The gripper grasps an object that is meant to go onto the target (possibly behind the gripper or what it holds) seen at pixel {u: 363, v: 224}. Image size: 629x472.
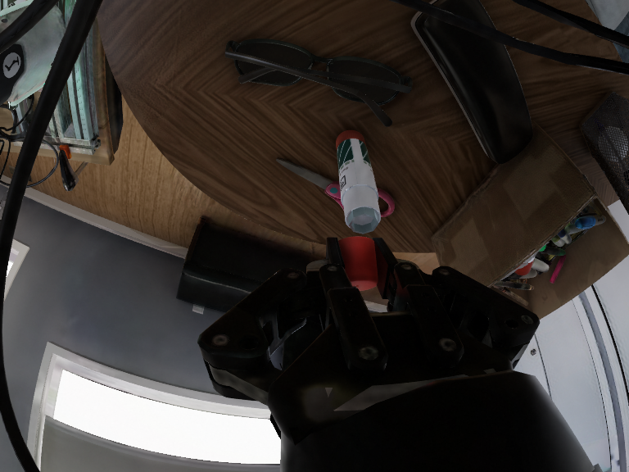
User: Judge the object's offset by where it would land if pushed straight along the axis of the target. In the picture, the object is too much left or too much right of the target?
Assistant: Too much left
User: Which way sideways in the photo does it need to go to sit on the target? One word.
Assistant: right
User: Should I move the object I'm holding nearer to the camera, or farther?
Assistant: I should move it nearer.
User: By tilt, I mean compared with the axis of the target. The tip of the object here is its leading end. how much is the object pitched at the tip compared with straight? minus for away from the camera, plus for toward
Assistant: +13°
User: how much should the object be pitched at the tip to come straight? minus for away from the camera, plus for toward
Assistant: -13°
